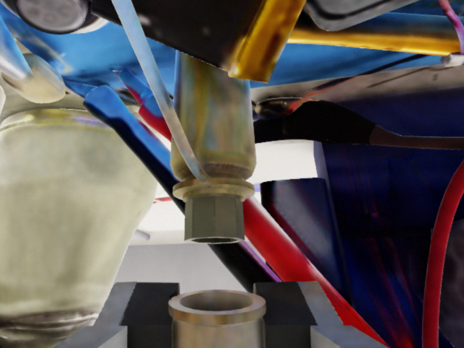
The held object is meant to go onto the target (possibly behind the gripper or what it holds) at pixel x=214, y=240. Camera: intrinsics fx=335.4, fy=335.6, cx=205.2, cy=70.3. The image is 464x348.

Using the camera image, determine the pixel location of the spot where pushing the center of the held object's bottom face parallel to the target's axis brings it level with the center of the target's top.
(215, 239)
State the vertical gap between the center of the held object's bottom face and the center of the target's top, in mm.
11.2 mm
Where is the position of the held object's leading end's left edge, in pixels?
(168, 300)
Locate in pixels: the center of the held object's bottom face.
(216, 300)
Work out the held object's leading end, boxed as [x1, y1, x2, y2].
[168, 289, 265, 314]
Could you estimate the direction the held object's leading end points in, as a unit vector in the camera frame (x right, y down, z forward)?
[-0.01, -0.93, 0.38]
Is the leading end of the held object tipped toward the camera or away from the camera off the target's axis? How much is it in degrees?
Toward, 10°
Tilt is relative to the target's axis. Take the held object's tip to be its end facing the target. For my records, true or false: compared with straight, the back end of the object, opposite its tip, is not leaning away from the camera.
False
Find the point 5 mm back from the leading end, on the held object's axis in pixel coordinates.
(217, 330)
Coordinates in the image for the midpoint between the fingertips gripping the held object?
(216, 309)
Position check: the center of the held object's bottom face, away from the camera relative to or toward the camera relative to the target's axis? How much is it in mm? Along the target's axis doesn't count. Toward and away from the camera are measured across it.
Toward, 2.7 mm
